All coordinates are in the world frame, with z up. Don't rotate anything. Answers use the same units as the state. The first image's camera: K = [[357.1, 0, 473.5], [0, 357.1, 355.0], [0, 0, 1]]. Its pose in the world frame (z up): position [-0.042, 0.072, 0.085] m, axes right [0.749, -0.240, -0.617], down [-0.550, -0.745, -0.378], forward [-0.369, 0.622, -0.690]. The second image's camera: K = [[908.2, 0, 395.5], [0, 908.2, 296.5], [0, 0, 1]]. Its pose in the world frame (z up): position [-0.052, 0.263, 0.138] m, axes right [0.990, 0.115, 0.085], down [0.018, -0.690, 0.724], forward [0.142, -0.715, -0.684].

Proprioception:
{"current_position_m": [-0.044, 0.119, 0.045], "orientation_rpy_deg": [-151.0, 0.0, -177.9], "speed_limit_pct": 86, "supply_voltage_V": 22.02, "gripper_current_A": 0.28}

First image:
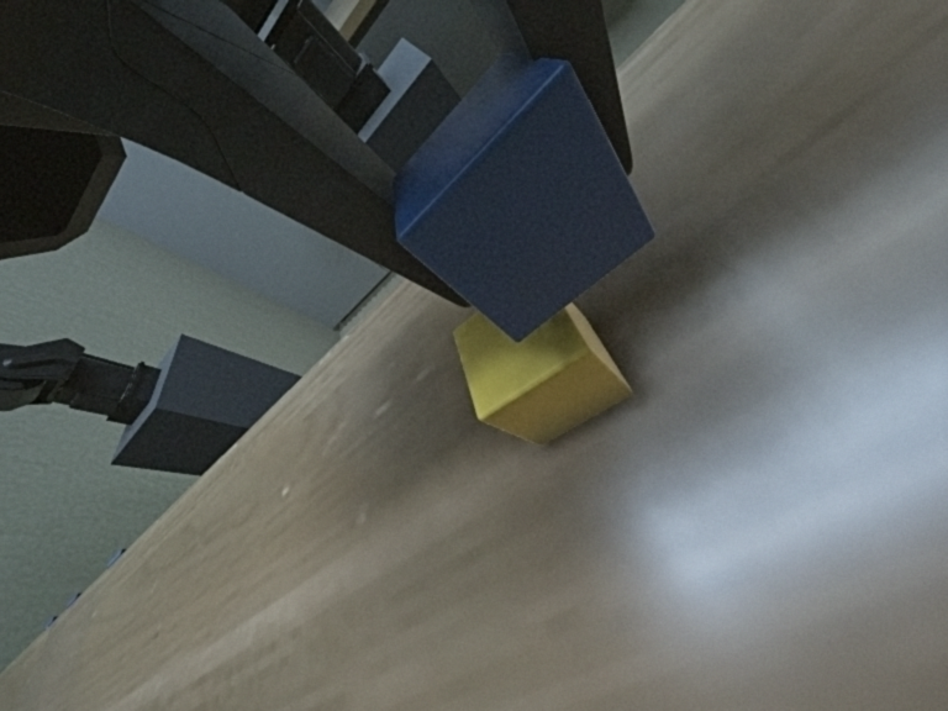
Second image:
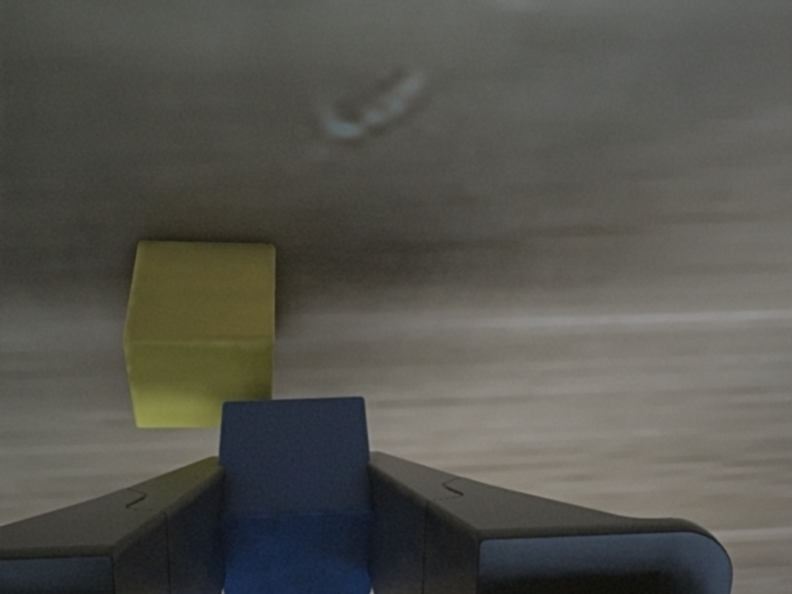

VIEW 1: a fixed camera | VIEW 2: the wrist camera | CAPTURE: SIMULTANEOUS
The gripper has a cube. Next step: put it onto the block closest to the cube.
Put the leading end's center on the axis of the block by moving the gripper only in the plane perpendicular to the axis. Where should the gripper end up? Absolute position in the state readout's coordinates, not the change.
[-0.062, 0.120, 0.045]

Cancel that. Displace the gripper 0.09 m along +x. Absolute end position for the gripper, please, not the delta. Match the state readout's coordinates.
[0.046, 0.119, 0.045]
